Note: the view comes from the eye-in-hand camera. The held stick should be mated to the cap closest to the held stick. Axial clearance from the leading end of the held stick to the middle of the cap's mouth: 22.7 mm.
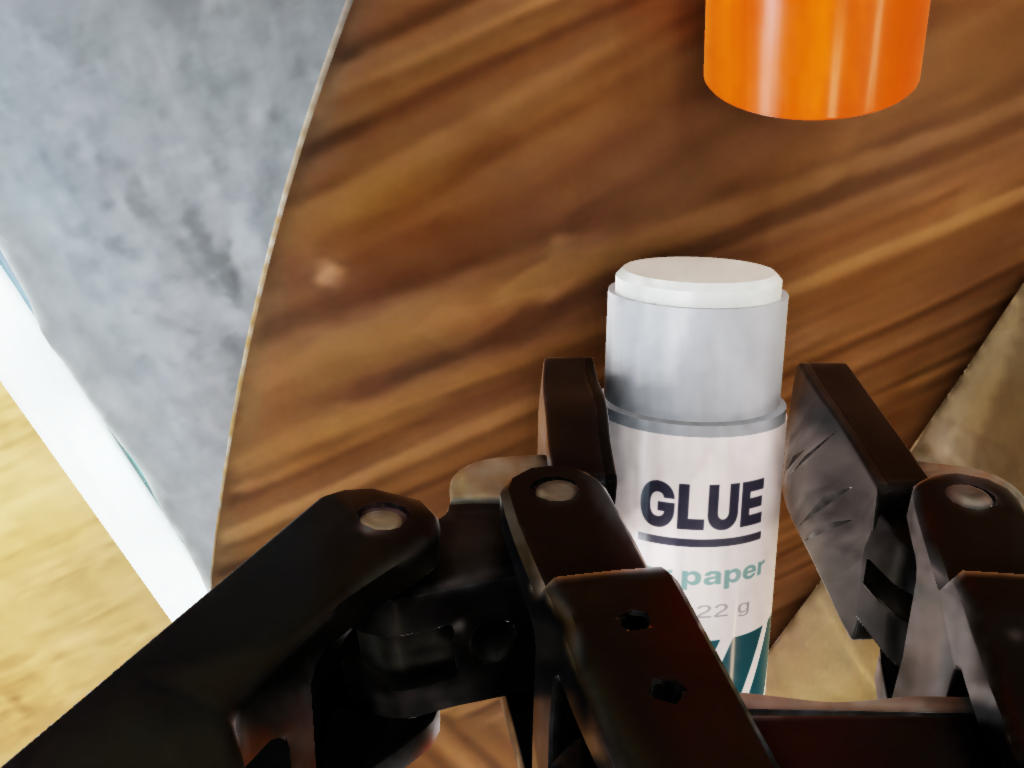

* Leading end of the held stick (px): [698, 267]
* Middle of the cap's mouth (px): [810, 74]
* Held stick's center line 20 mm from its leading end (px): [691, 408]
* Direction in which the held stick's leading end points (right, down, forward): [0.01, -0.96, -0.27]
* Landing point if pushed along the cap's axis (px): [701, 112]

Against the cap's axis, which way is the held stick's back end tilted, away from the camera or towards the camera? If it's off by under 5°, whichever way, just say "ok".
Towards

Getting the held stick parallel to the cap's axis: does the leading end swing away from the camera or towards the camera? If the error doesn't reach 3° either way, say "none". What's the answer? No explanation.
Towards

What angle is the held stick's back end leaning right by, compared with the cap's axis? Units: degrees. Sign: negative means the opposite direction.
-1.0

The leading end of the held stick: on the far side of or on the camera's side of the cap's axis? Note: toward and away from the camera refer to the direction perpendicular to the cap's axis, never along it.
Camera's side

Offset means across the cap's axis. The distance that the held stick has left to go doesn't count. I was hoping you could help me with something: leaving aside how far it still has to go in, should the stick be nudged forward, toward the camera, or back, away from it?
back

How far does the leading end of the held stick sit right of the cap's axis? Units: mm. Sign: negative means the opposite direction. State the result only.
-13

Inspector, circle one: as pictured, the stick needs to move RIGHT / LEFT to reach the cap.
Right
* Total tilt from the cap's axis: 22.8°
